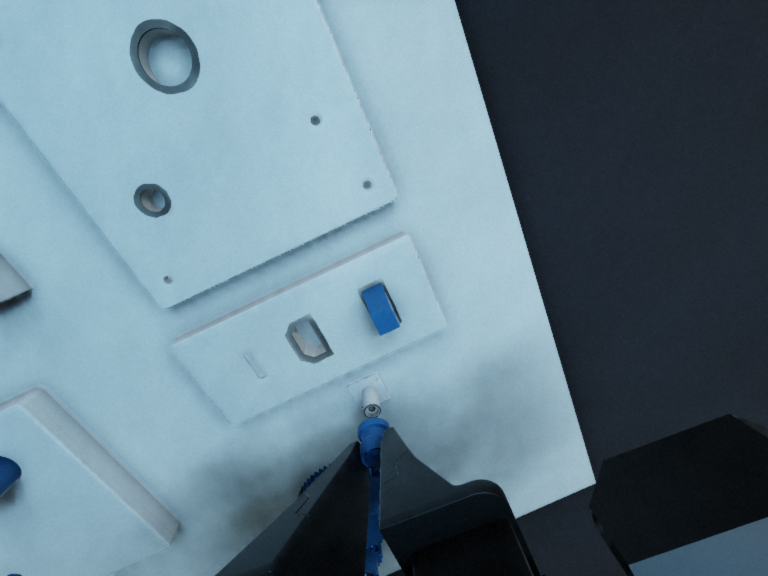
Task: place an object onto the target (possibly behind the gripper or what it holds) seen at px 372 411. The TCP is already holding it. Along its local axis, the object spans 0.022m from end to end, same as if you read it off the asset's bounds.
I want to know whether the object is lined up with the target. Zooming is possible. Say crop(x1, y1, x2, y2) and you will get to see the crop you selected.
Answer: crop(310, 370, 430, 490)
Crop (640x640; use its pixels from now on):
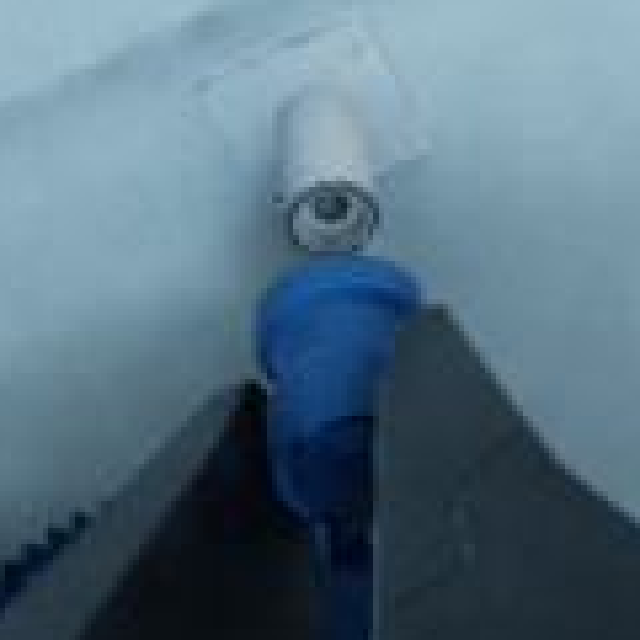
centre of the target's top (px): [332, 222]
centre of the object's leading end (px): [338, 312]
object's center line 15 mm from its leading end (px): [357, 468]
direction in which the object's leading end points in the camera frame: [-0.12, -0.46, 0.88]
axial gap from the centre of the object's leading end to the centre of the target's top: 11.9 mm
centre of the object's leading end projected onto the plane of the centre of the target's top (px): [325, 219]
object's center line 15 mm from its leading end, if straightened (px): [358, 449]

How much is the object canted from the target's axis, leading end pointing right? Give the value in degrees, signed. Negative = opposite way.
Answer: 1.0

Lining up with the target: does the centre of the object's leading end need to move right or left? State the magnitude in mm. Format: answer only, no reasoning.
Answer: 0.6 mm right

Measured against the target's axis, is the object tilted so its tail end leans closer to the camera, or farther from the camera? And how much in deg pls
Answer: 7.7° farther

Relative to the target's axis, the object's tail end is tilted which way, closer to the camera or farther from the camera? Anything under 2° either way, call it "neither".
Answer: farther
